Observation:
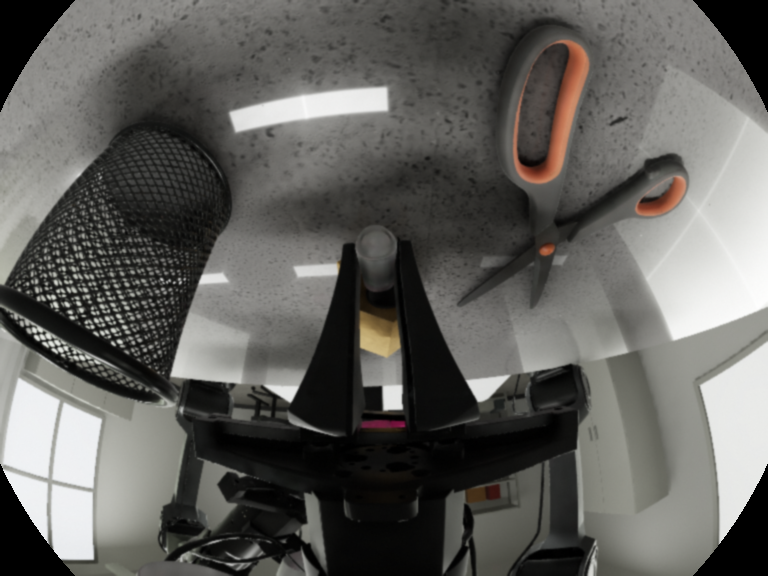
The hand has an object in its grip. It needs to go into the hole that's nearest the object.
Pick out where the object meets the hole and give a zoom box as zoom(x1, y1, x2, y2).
zoom(300, 170, 470, 340)
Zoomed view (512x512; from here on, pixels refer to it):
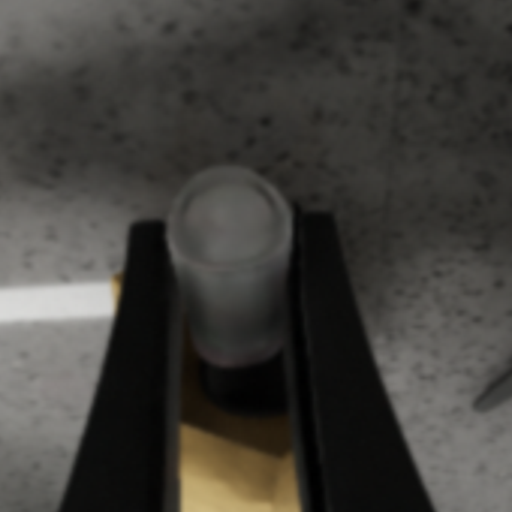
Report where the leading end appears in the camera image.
(238, 324)
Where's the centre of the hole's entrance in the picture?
(261, 366)
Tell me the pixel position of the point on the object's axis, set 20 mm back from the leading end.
(232, 267)
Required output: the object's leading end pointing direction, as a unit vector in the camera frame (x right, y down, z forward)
[0.02, 0.36, 0.93]
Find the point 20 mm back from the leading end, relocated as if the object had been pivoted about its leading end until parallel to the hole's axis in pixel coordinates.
(244, 238)
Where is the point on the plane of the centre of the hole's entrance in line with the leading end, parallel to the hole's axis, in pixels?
(236, 353)
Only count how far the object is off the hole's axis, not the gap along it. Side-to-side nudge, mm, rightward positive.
4.3 mm
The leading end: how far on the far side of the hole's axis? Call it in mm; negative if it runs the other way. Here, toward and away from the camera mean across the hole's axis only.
2.1
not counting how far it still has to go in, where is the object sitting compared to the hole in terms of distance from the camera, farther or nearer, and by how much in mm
farther, 2.1 mm
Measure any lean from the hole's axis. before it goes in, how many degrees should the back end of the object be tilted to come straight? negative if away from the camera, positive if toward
-15°
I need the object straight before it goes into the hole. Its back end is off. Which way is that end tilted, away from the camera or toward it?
Toward the camera.
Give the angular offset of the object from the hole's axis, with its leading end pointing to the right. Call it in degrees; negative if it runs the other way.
3
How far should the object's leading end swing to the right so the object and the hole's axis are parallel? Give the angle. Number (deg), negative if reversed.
-3
